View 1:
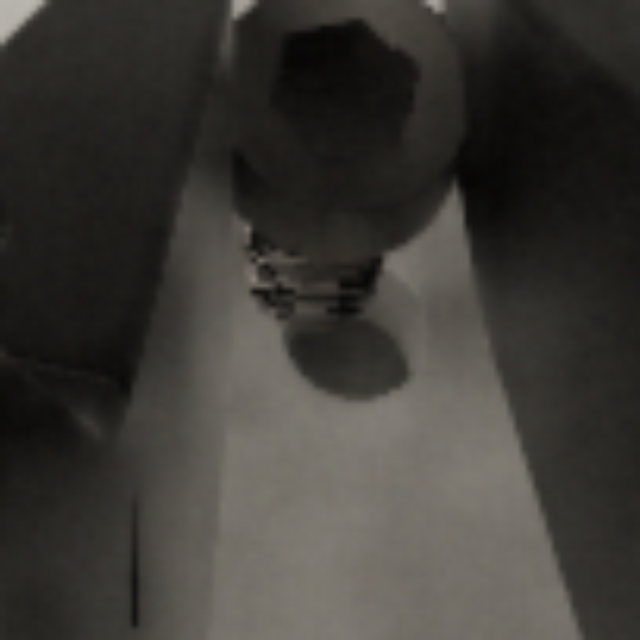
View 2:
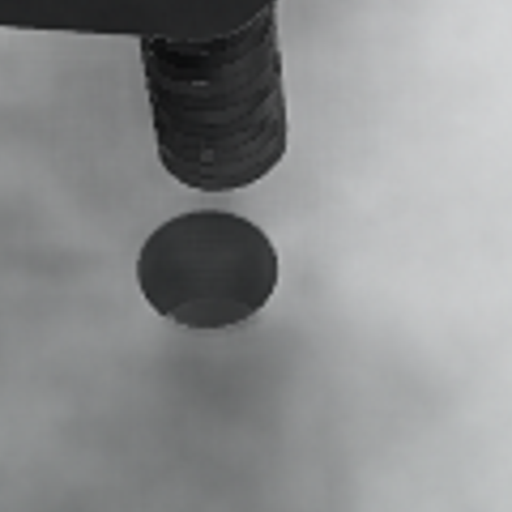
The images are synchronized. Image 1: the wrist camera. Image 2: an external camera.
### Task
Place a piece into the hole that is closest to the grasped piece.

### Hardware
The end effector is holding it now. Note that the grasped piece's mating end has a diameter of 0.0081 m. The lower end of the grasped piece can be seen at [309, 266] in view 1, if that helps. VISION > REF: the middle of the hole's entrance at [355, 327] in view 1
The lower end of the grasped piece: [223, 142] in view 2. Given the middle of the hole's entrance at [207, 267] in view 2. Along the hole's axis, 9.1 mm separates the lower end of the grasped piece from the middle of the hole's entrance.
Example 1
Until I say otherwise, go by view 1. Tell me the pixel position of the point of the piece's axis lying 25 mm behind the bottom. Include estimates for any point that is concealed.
[339, 111]
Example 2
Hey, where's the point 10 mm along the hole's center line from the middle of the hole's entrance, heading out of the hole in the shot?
[367, 269]
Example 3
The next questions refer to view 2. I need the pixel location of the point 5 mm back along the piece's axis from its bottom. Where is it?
[216, 91]
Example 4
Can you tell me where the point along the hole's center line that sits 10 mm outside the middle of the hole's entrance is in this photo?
[202, 174]
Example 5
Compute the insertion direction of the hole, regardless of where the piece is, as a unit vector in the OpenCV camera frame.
[0.05, 0.67, 0.74]
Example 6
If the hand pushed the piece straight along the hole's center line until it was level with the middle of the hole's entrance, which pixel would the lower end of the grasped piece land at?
[227, 227]
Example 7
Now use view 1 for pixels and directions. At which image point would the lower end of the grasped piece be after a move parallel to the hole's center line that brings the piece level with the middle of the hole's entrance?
[301, 318]
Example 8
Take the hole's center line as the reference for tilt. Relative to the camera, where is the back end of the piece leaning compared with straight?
Toward the camera
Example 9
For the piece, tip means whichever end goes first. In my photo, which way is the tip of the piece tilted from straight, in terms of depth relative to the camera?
Away from the camera
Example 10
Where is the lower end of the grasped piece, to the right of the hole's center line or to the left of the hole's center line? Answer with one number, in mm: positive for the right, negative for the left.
-3.4
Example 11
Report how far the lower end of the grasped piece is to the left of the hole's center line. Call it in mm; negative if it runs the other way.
+3.4
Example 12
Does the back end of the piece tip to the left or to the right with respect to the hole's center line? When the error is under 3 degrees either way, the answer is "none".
none
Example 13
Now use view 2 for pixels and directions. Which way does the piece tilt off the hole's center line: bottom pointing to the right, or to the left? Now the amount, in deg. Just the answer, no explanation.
right, 3 degrees
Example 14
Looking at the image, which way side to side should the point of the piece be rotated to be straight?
Left
